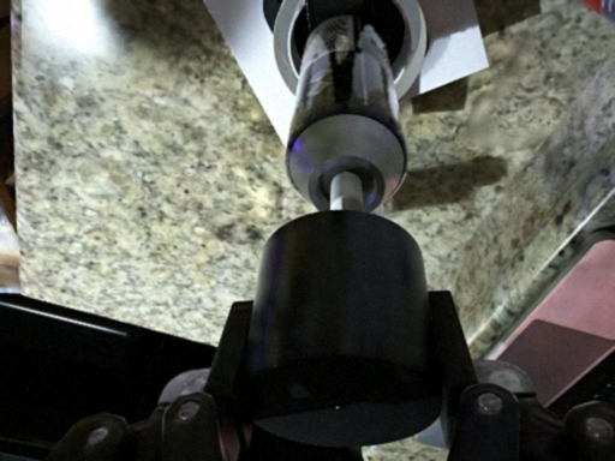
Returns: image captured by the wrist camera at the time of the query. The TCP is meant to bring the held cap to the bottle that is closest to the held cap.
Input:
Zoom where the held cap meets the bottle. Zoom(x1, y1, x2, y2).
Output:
zoom(210, 140, 440, 370)
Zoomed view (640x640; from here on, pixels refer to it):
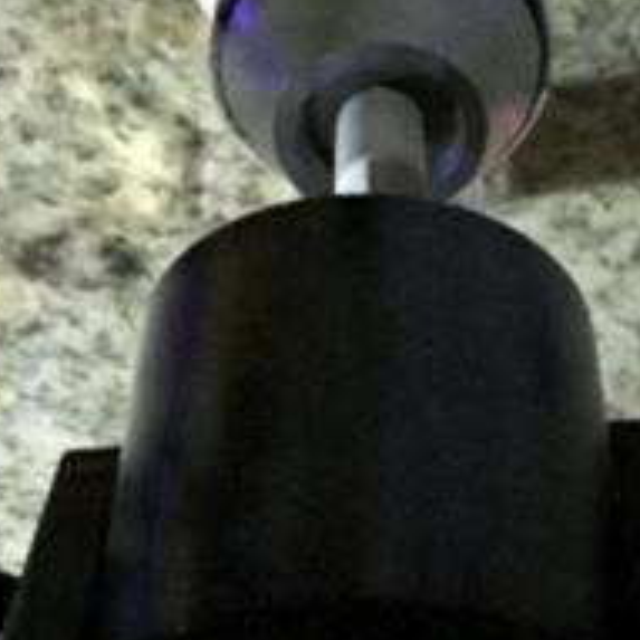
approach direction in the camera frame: [0.06, -0.63, 0.78]
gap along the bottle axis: 31.2 mm
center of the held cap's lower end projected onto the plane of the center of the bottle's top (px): (365, 194)
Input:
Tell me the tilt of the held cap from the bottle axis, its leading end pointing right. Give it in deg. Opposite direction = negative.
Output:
0
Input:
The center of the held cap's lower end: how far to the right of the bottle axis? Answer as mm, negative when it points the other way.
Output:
-1.9
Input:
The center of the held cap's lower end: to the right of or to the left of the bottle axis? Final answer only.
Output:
left
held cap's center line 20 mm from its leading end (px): (364, 504)
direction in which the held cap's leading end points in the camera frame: [0.05, -0.71, 0.70]
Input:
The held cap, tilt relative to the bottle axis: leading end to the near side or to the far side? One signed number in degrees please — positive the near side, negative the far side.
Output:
7
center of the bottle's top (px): (379, 195)
